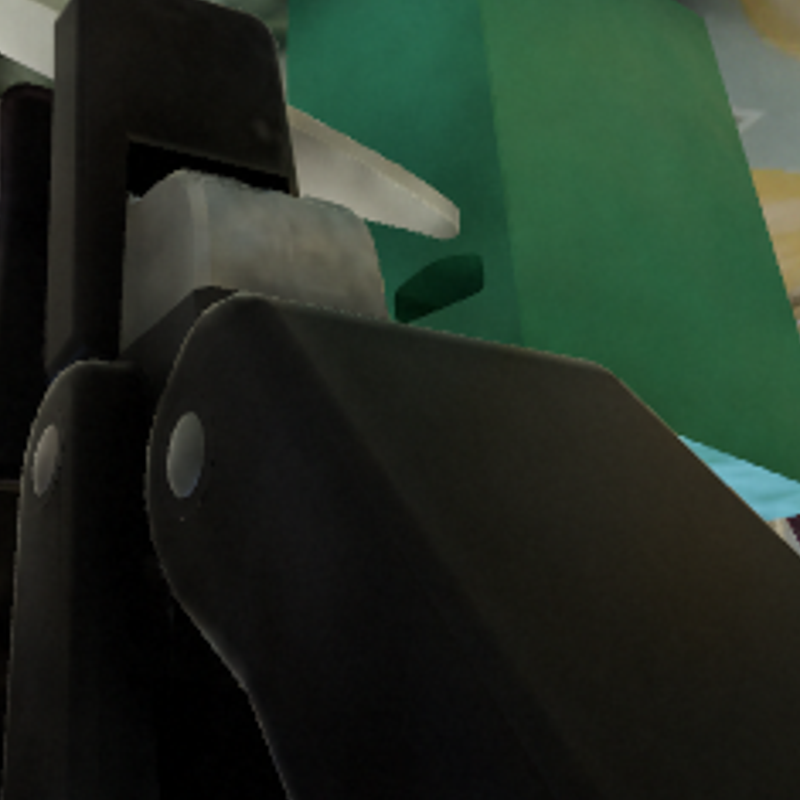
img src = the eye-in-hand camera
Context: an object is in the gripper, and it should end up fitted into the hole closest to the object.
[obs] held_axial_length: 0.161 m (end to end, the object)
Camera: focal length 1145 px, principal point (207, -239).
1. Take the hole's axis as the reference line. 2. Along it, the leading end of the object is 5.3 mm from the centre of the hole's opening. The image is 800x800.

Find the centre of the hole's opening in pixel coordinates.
(437, 285)
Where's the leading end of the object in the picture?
(455, 225)
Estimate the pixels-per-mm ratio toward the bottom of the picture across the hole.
9.2
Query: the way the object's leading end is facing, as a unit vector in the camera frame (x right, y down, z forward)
[0.87, 0.46, 0.15]
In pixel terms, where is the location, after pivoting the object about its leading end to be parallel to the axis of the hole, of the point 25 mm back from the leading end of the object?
(278, 147)
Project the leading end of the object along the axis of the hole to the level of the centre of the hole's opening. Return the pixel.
(489, 241)
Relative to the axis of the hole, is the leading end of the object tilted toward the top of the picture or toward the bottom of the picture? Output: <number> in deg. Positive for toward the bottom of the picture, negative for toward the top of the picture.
2
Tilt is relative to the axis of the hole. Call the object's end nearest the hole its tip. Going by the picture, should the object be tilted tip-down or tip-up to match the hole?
tip-up
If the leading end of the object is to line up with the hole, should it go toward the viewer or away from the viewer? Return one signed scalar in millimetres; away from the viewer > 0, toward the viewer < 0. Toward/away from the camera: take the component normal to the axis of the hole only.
5.9
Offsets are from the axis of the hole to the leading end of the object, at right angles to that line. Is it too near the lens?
Yes
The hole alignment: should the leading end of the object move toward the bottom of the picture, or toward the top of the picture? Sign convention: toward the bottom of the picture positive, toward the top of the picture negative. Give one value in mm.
6.6
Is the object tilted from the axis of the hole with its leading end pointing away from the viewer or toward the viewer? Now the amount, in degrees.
13 degrees toward
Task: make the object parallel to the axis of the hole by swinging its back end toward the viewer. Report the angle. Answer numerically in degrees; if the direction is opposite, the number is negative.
13
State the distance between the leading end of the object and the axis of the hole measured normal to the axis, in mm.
8.9
